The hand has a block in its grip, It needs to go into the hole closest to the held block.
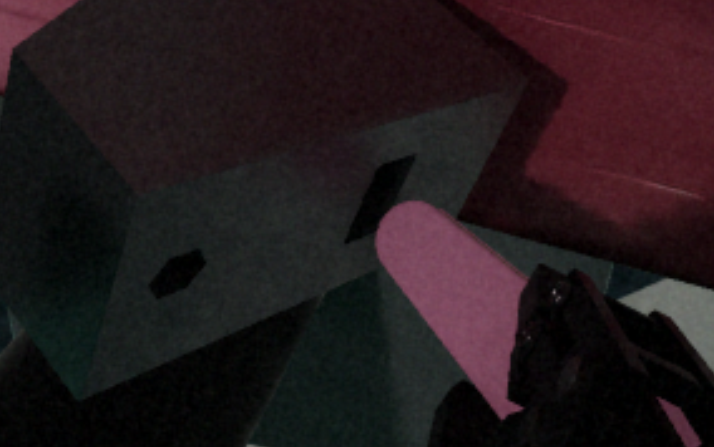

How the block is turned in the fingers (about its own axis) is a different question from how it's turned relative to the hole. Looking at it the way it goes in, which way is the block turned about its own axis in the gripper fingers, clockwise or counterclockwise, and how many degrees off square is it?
19° clockwise

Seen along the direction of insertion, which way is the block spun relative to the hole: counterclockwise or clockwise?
It's spun clockwise.

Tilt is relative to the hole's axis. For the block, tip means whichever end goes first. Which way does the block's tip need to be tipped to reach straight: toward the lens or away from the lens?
Toward the lens, by 4°.
